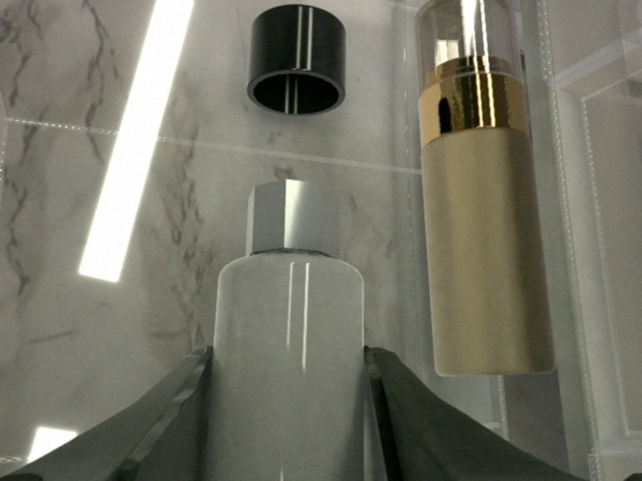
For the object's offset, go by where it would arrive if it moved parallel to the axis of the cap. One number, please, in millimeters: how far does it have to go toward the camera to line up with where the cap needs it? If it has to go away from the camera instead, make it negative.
-12.8 mm
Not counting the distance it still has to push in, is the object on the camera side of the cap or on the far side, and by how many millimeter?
On the camera side, 12.8 mm.
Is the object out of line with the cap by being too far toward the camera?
Yes
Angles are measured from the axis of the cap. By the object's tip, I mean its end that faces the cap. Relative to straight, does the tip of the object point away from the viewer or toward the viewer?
away
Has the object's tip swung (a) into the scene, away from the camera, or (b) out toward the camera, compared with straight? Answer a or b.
a
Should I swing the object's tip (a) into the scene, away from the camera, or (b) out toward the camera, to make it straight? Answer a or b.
b
